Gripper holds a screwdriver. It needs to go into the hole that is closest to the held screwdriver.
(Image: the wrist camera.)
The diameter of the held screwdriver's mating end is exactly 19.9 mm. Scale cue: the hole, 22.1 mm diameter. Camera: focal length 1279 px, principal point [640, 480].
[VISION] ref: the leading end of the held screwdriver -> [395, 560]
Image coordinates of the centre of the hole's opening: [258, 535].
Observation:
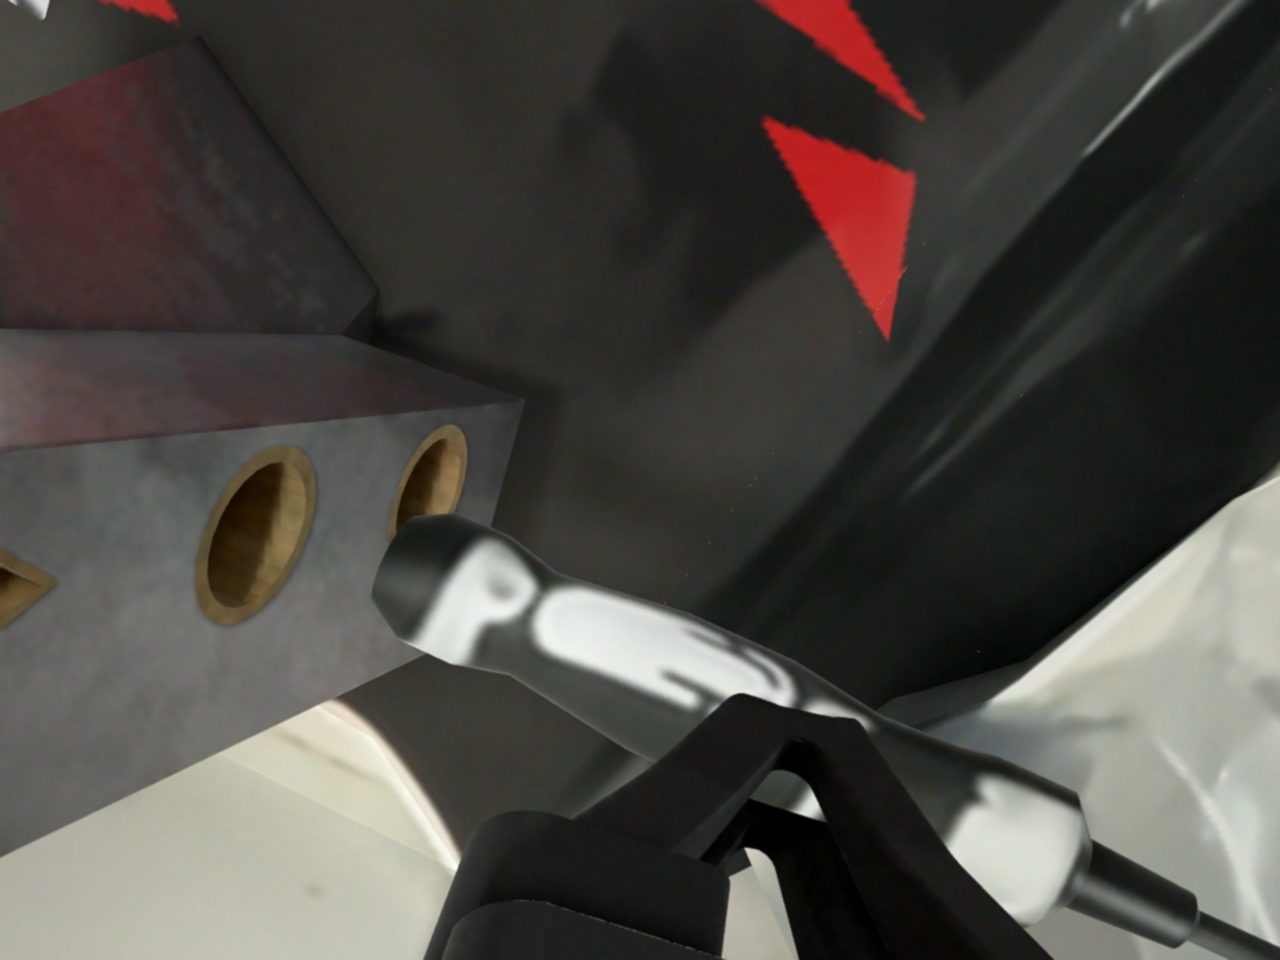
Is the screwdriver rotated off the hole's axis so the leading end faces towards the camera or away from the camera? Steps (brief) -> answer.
If it were straight, the screwdriver would be seen about 66° from end-on
It's seen about 76° from end-on
Its tail end leans 76 - 66 = 10° away from the camera, so its leading end points towards the camera
So: Towards
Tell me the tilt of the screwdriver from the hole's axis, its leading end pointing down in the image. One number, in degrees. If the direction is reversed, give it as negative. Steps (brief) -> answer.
Leading end at [395, 560]
50 mm back along its center line: [711, 705]
If it were straight, that would be at [714, 686]
The difference has a component of 18.4 px down in the image
At about 7.34 px/mm, that's 18.4 / 7.34 = 2.5 mm
Its tail end leans asin(2.5 / 50) = 3° that way, so its leading end points up in the image
So: -3
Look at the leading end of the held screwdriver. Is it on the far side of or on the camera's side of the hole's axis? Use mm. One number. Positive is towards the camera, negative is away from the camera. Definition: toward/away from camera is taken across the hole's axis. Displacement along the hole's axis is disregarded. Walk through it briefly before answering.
Leading end at [395, 560], hole at [258, 535]
Gap along the axis ≈ 18.4 mm
Pushed straight in, it lands at [289, 518]
Its miss has a component of 20.9 px away from the camera
Scale that way ≈ 3.48 px/mm
Offset = 20.9 / 3.48 = 6.0 mm
So: -6.0
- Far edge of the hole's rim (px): [294, 548]
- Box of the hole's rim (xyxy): [207, 461, 305, 608]
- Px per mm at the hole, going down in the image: 7.0
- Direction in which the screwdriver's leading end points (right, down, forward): [-0.91, -0.40, 0.11]
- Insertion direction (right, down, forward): [-0.91, -0.32, 0.27]
